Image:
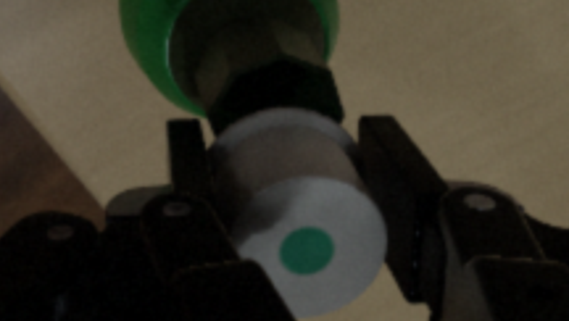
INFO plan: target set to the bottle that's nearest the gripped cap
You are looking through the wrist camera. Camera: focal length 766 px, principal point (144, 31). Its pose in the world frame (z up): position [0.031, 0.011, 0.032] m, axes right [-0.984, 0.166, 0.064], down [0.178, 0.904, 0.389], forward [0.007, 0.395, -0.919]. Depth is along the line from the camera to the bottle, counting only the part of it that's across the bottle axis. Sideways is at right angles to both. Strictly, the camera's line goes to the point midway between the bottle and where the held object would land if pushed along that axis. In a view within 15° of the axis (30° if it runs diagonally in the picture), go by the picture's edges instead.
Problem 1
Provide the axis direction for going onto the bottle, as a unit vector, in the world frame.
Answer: [0.00, 0.00, -1.00]
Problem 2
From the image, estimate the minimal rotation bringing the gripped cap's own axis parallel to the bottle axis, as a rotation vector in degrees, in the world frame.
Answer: [-4, 0, 0]
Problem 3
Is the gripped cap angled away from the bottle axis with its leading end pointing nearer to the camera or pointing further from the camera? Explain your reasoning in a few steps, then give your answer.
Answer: If it were straight, the gripped cap would be seen about 37° from end-on
It's seen about 32° from end-on
Its back end leans 37 - 32 = 5° nearer to the camera, so its leading end points further from the camera
Final answer: Further
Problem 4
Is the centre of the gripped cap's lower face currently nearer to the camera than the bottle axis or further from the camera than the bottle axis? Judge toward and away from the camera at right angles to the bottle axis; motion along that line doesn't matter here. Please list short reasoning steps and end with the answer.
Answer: Leading end at (279, 184), bottle at (276, 116)
Gap along the axis ≈ 5.6 mm
Pushed straight on, it lands at (273, 170)
Its miss has a component of 49.1 px further from the camera
Scale that way ≈ 3.99 px/mm
Offset = 49.1 / 3.99 = 12.3 mm
Final answer: Further
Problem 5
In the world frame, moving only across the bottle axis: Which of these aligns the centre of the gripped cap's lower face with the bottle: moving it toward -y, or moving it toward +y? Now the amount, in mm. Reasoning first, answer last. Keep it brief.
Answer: Move to the right ≈ 4.9 mm, along [-0.97, -0.24, 0.00]
Move further from the camera ≈ -12.3 mm, along [-0.24, 0.97, 0.00]
y: 4.9 × -0.24 + -12.3 × 0.97 = -13.1 mm
Final answer: 13.1 mm -y
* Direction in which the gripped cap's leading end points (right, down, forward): [-0.05, -0.32, 0.95]
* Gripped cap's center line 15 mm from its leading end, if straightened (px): (297, 230)
